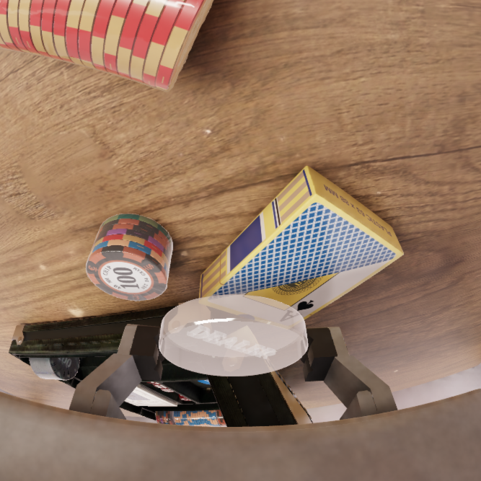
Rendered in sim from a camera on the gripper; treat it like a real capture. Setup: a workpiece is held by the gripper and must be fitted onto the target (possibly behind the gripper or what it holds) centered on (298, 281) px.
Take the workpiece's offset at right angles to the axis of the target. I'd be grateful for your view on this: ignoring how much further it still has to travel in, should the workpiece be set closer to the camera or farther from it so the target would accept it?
farther
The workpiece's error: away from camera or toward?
Toward the camera.
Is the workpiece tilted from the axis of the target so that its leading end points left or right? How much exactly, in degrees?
0°
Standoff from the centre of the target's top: 29.6 mm
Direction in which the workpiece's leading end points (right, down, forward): [-0.03, -0.74, 0.67]
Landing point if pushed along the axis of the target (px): [232, 275]
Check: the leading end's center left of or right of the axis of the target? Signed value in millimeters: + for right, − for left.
-31.9
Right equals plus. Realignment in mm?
31.9 mm
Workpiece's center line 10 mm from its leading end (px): [233, 354]
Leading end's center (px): [233, 332]
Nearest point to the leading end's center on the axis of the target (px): [307, 335]
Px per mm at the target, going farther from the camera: 1.1
